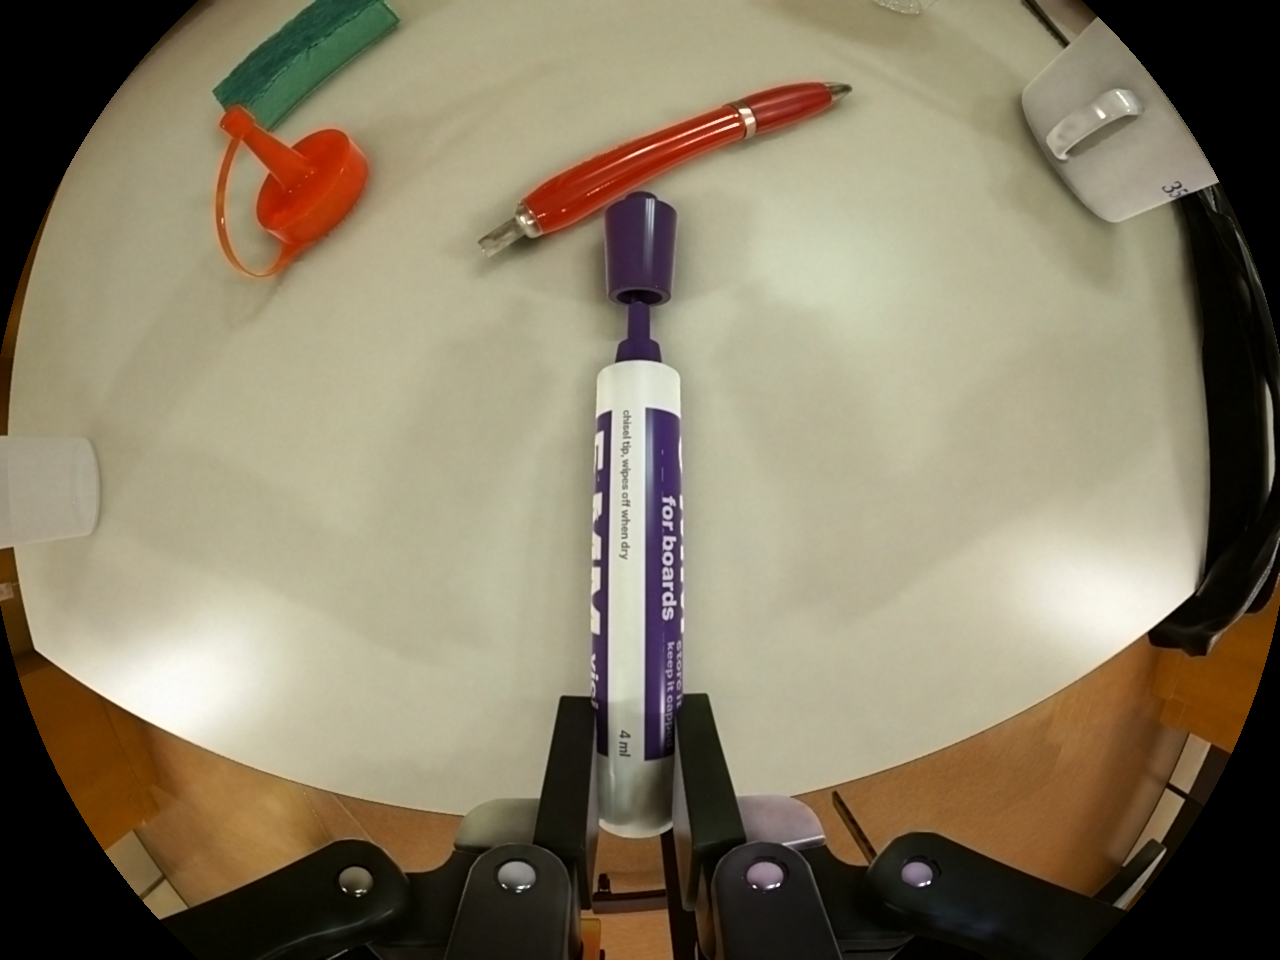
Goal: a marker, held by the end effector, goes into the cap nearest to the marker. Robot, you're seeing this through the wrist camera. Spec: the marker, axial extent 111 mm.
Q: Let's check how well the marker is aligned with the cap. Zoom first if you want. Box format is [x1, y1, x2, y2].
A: [520, 210, 730, 420]
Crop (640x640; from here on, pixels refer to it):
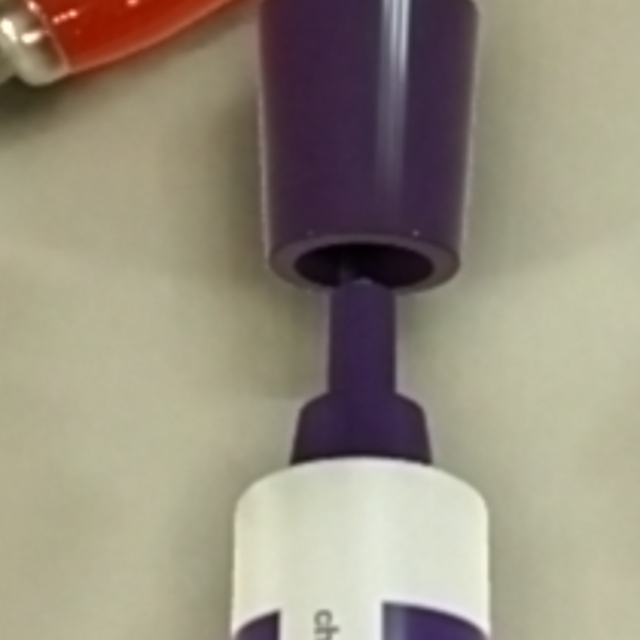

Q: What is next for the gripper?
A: Swing the marker's tail end 14° to the far side, pivoting on its leading end. Shift the marker 7.7 mm to the far side. Then guide it straight in.
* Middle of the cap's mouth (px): [364, 267]
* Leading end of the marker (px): [362, 278]
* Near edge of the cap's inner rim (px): [364, 241]
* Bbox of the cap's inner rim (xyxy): [293, 241, 434, 290]
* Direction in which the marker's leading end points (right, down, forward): [0.00, -0.98, 0.19]
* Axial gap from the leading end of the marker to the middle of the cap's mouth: 3.8 mm
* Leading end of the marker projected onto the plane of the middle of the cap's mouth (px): [363, 231]
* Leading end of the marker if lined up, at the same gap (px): [363, 311]
